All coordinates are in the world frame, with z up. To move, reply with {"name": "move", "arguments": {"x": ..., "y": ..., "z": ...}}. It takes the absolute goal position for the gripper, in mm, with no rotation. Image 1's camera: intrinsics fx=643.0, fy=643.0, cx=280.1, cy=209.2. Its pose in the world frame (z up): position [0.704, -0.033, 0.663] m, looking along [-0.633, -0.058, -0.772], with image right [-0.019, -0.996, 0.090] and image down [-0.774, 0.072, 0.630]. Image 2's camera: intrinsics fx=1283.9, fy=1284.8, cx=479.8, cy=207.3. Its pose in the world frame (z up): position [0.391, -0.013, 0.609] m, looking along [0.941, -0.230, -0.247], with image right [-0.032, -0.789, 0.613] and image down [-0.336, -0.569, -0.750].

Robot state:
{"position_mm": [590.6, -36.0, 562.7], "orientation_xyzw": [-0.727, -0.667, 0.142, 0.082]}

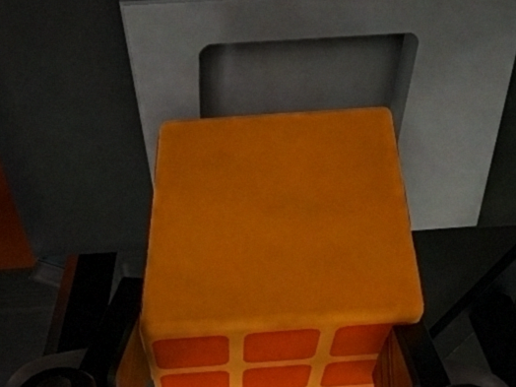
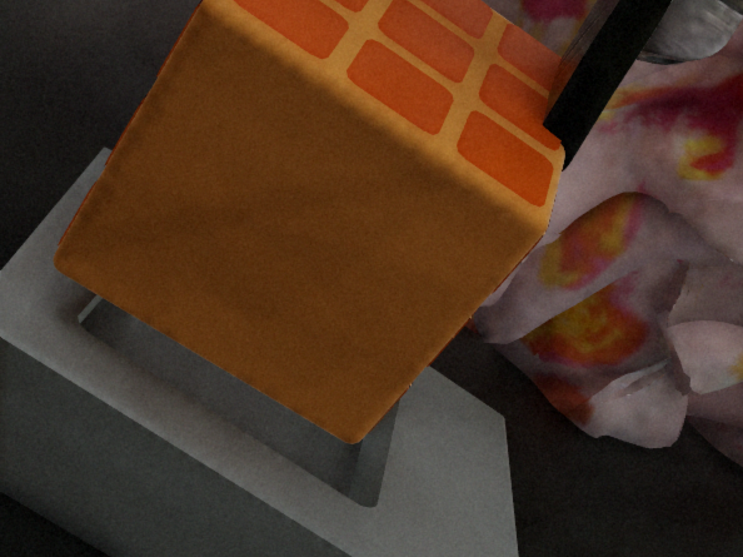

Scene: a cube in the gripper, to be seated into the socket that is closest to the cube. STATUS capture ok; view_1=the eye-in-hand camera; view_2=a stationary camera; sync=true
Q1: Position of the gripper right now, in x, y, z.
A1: [590.6, -36.0, 562.7]

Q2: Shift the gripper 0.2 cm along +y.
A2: {"name": "move", "arguments": {"x": 590.6, "y": -34.0, "z": 562.7}}

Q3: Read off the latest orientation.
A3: [-0.727, -0.667, 0.142, 0.082]
